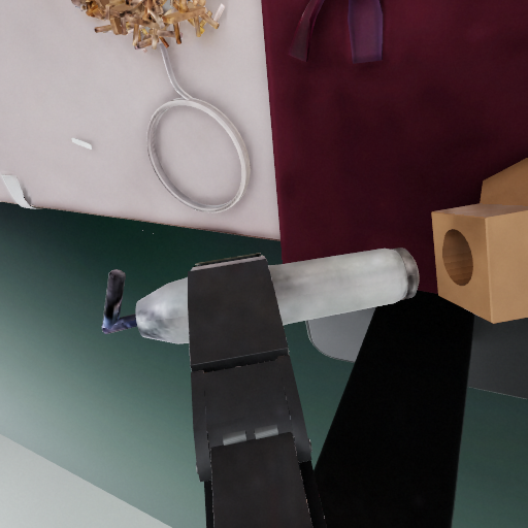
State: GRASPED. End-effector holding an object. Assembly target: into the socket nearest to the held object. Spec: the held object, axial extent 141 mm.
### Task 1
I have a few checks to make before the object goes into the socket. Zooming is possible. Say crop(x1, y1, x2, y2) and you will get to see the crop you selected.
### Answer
crop(180, 120, 500, 440)
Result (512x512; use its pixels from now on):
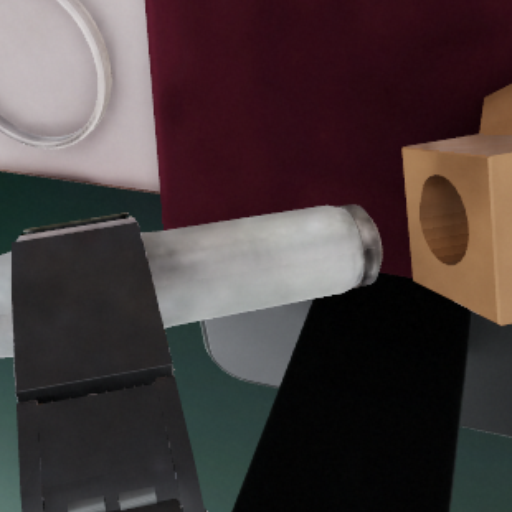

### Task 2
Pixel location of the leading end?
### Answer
(369, 242)

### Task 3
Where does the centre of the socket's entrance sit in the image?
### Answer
(442, 220)

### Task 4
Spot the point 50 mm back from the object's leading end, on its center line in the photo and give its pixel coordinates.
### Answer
(196, 272)

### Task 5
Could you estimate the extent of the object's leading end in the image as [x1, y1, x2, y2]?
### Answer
[354, 207, 386, 277]

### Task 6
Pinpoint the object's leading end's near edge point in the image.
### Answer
(384, 240)

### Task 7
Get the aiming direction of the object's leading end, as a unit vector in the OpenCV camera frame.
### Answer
[0.98, -0.17, 0.05]

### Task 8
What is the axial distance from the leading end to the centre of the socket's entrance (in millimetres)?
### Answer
20.9 mm

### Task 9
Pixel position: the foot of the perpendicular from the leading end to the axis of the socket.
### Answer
(370, 232)

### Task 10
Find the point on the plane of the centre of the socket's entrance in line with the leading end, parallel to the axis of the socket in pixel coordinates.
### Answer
(440, 230)

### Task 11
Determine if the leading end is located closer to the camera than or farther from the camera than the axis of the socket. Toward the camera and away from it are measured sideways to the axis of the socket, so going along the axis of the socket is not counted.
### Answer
farther

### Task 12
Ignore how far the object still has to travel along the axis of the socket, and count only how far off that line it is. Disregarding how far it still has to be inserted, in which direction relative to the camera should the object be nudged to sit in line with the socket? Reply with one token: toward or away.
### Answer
toward

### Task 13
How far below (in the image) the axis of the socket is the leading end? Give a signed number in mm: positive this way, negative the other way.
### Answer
2.7

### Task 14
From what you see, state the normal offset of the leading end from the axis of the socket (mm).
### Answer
3.4 mm
